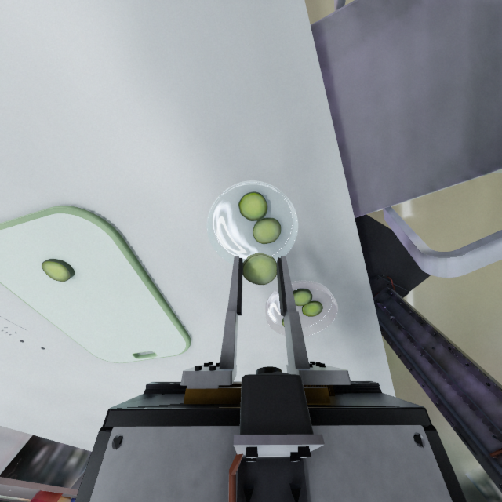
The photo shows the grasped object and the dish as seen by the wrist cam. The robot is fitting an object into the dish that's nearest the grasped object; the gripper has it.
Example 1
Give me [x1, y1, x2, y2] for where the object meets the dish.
[170, 160, 360, 350]
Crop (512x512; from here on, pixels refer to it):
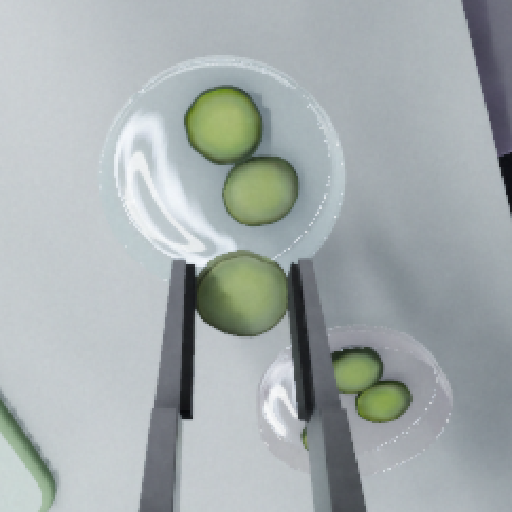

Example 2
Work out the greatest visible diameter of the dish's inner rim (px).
239 px

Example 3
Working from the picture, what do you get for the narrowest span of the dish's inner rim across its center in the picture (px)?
224 px

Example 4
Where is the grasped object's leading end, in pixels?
(239, 290)

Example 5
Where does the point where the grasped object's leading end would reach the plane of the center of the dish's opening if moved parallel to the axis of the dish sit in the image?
(236, 240)

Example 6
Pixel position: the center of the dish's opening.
(221, 193)

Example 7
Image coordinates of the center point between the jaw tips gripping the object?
(241, 271)

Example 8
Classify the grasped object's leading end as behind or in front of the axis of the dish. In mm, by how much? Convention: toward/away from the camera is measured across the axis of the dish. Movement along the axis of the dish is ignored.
Behind, 21.4 mm

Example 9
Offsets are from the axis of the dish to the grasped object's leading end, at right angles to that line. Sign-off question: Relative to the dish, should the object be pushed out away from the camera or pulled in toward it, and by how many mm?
In toward the camera, 21.4 mm

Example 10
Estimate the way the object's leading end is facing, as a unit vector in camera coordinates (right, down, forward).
[-0.01, -0.31, 0.95]

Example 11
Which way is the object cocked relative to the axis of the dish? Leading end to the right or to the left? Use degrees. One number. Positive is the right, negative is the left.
-1

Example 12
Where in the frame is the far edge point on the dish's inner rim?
(226, 291)

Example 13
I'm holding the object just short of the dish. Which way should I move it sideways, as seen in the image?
Left.

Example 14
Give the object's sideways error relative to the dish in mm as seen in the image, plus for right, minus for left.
+5.4 mm

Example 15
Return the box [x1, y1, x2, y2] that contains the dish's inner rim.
[103, 65, 340, 291]

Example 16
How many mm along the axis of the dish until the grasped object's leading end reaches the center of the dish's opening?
37.2 mm

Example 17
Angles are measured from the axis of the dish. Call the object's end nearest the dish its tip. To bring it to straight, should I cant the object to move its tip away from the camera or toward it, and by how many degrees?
Tip toward the camera, 10°

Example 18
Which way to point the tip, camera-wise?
Toward the camera.

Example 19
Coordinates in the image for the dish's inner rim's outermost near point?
(215, 65)
